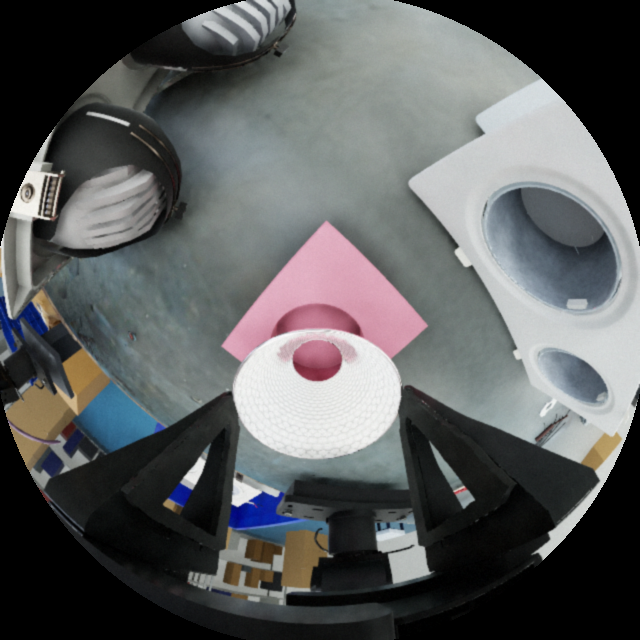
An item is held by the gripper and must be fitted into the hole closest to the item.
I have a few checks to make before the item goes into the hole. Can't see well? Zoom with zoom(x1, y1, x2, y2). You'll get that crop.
zoom(210, 270, 400, 460)
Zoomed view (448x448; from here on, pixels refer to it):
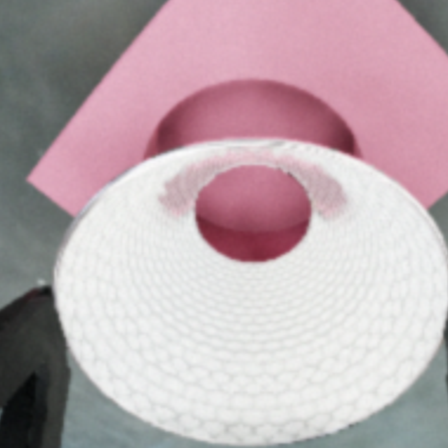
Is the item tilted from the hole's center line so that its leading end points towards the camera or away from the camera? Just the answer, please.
Away
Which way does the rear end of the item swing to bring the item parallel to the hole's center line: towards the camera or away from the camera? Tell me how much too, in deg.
4 deg away
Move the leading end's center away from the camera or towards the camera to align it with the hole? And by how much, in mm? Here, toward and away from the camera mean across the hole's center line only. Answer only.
7 mm towards
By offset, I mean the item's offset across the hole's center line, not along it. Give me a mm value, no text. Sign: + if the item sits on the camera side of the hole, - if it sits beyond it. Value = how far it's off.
-7
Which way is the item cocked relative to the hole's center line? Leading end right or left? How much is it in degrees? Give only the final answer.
2 deg left
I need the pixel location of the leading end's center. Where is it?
[253, 215]
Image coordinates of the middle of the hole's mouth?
[252, 185]
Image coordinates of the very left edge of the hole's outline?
[142, 178]
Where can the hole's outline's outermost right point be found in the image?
[363, 191]
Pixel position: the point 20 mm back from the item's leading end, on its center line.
[253, 263]
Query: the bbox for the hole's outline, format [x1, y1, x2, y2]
[142, 78, 364, 272]
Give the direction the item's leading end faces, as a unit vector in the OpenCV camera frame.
[-0.01, -0.34, 0.94]
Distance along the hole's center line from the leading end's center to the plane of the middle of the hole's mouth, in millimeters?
3 mm
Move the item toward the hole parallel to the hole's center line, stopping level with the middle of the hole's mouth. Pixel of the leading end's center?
[253, 208]
